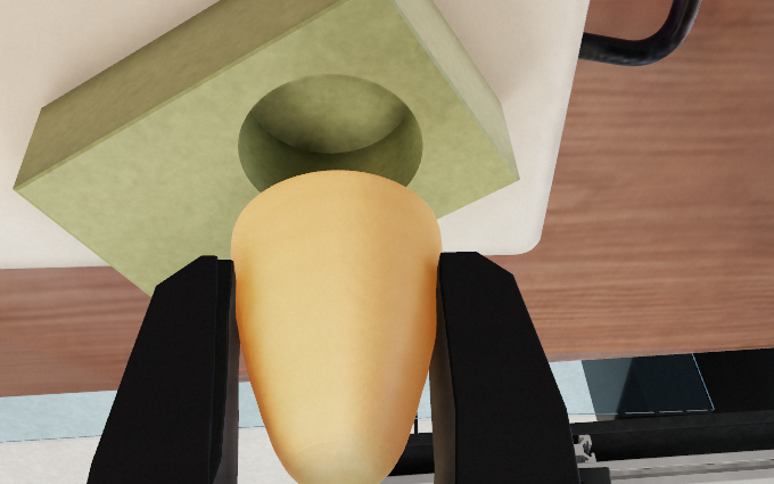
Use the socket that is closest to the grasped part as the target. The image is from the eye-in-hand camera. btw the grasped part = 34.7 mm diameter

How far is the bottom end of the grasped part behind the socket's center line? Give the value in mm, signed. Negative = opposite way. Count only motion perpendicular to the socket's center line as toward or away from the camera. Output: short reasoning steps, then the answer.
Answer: Leading end at (338, 241), socket at (331, 150)
Gap along the axis ≈ 29.1 mm
Pushed straight in, it lands at (335, 133)
Its miss has a component of 17.6 px toward the viewer
Scale that way ≈ 4.07 px/mm
Offset = 17.6 / 4.07 = 4.3 mm
Answer: -4.3
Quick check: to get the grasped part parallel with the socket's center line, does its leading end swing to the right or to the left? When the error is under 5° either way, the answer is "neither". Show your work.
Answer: Leading end at (338, 241)
30 mm back along its center line: (340, 397)
If it were straight, that would be at (342, 390)
The difference has a component of 2.0 px to the left
At about 7.0 px/mm, that's 2.0 / 7.0 = 0.3 mm
Its tail end leans asin(0.3 / 30) = 1° that way, so its leading end points to the right
Answer: neither
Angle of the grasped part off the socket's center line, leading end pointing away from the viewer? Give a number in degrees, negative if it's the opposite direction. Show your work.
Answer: If it were straight, the grasped part would be seen about 45° from end-on
It's seen about 49° from end-on
Its tail end leans 49 - 45 = 4° away from the viewer, so its leading end points toward the viewer
Answer: -4
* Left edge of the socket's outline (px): (238, 152)
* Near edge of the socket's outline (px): (329, 74)
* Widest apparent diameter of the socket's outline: 185 px
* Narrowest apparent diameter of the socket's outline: 143 px
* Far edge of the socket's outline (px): (333, 217)
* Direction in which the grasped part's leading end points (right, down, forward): [-0.09, -0.73, 0.68]
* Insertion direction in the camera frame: [-0.10, -0.69, 0.72]
